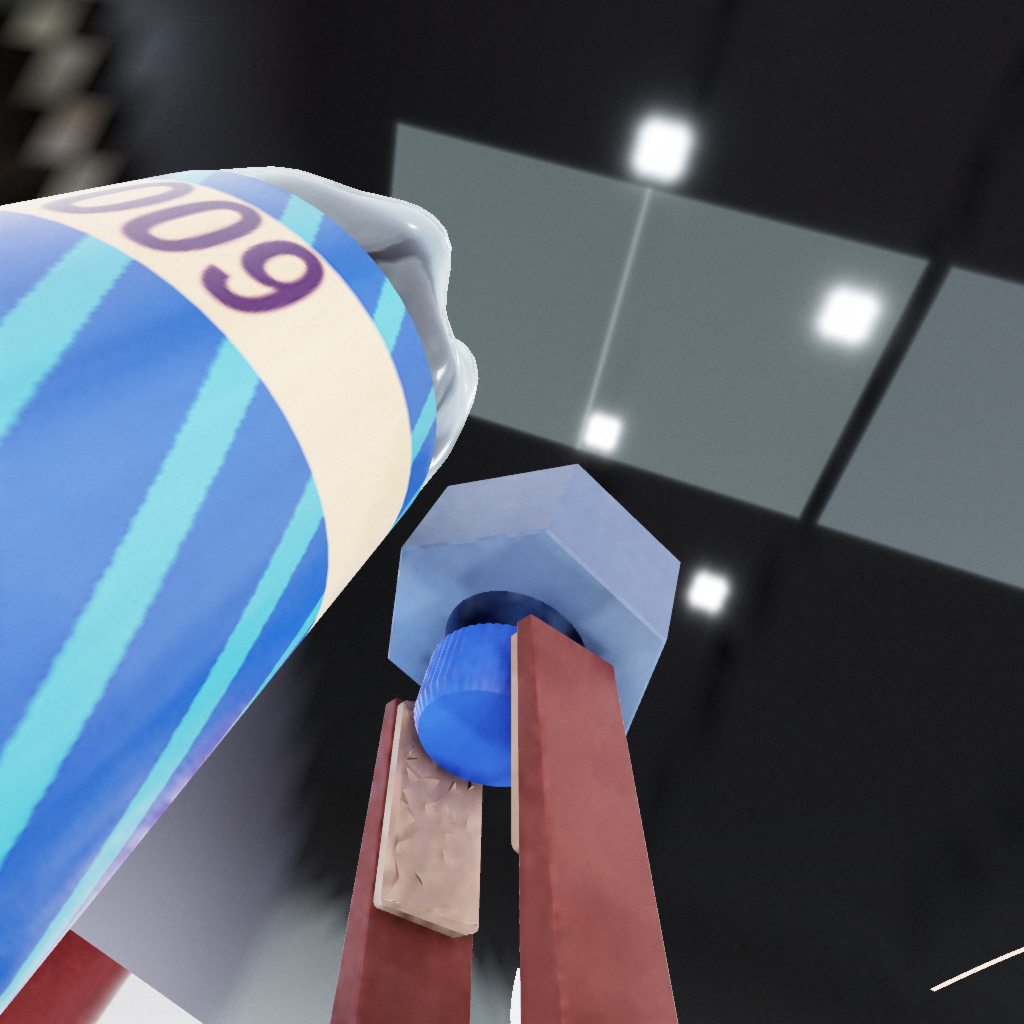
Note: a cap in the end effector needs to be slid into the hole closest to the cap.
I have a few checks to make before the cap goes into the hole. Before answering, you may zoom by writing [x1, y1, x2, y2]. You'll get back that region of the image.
[350, 550, 630, 830]
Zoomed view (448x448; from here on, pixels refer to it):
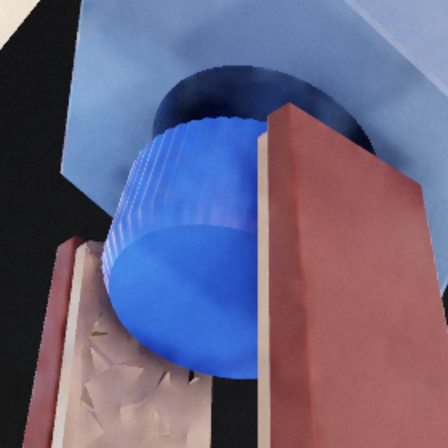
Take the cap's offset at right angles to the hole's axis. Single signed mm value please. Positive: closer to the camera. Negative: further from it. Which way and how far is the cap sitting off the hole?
-3.1
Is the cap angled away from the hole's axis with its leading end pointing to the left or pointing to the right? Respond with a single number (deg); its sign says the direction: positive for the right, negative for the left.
-7.7
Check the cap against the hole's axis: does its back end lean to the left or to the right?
Right
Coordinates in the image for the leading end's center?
(243, 205)
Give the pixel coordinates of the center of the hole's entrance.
(263, 161)
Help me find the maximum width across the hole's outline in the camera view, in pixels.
238 px
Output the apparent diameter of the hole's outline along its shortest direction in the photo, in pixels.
170 px
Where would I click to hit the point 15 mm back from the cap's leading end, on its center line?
(221, 298)
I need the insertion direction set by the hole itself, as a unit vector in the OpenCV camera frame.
[0.29, -0.50, 0.81]
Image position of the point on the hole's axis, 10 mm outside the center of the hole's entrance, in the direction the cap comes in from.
(240, 215)
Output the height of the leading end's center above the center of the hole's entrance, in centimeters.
0.55 cm
